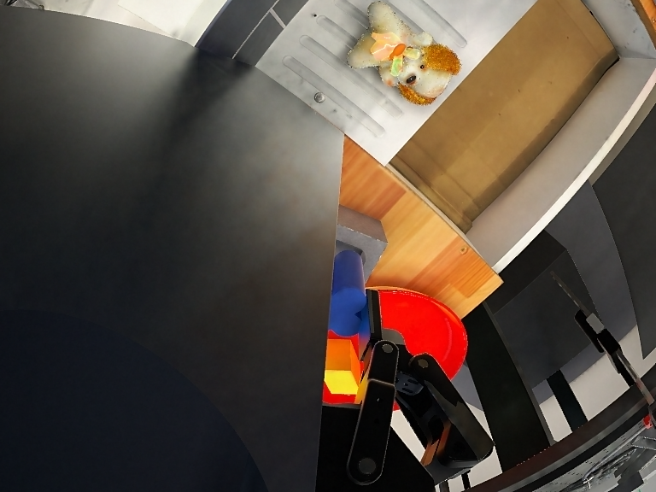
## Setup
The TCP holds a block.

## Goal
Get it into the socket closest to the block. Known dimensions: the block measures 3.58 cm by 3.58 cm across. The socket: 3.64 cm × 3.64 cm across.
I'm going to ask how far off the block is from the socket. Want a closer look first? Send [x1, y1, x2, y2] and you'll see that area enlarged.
[260, 200, 400, 340]
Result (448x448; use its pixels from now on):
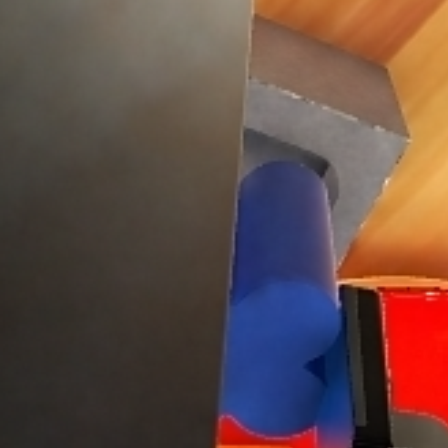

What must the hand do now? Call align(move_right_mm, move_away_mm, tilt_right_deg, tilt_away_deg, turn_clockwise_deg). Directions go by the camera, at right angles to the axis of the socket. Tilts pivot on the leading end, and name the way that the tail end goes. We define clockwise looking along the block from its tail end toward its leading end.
align(0.8, 0.5, 1, -1, 21)

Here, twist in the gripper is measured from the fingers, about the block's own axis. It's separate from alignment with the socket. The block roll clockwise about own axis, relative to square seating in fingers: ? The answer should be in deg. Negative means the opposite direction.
-8
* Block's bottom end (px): [234, 235]
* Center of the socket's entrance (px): [238, 208]
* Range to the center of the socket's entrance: 20.8 cm
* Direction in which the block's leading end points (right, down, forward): [0.03, -0.48, 0.87]
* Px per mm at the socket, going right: 4.8
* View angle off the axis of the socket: 31°
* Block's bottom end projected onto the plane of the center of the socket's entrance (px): [235, 206]
